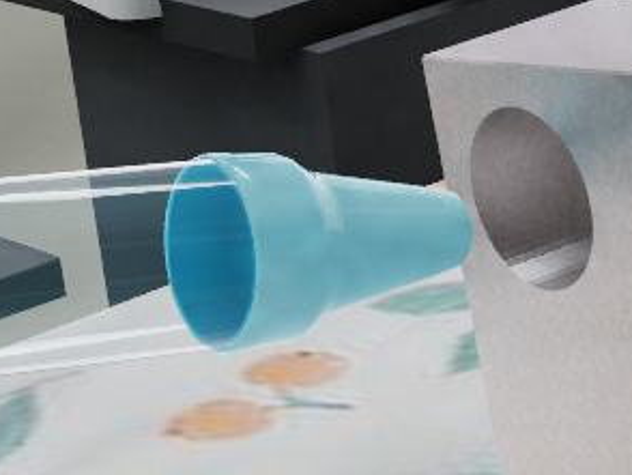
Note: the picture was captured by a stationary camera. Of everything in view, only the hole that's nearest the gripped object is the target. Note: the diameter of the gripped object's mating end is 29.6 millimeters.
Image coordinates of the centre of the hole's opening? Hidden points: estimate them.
[530, 199]

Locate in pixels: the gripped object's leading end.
[455, 228]

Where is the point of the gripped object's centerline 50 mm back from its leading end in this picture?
[185, 257]

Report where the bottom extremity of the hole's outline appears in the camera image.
[563, 289]

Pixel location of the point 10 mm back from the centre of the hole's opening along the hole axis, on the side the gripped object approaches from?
[482, 216]

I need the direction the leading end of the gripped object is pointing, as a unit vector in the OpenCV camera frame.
[0.87, -0.07, 0.50]

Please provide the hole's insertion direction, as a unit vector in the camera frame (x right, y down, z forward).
[0.81, -0.26, 0.53]

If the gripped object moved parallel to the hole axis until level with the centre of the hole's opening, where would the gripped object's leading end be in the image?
[519, 205]

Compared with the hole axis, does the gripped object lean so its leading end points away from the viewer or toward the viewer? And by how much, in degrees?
Toward, 1 deg

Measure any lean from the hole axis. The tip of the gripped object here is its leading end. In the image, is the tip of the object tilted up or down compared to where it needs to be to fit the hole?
down

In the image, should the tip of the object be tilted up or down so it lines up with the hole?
up

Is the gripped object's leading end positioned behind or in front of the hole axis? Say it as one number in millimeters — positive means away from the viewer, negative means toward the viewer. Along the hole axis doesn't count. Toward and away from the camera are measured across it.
3.5

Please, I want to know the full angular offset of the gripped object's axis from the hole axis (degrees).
12 deg
